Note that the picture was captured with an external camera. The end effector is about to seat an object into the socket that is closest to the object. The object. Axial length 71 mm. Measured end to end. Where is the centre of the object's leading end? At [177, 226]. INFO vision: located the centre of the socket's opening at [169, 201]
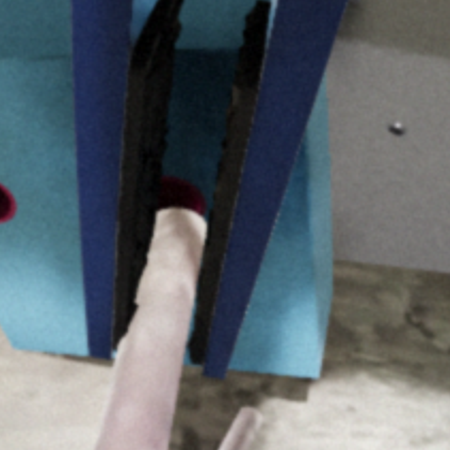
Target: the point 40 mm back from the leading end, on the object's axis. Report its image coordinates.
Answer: [136, 423]
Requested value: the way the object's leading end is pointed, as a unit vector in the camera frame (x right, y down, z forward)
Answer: [0.11, -0.85, 0.51]
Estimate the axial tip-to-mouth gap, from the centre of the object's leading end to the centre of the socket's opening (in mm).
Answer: 5 mm
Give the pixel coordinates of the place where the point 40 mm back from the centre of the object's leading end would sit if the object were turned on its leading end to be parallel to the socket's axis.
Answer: [112, 421]
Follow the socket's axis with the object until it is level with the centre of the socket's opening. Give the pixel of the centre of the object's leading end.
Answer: [185, 206]
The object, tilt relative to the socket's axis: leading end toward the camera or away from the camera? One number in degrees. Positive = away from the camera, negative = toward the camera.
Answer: 2
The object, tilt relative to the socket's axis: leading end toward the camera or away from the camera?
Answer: away
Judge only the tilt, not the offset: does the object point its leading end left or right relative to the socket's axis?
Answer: left
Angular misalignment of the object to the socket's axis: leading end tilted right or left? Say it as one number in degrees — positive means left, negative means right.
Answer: 5
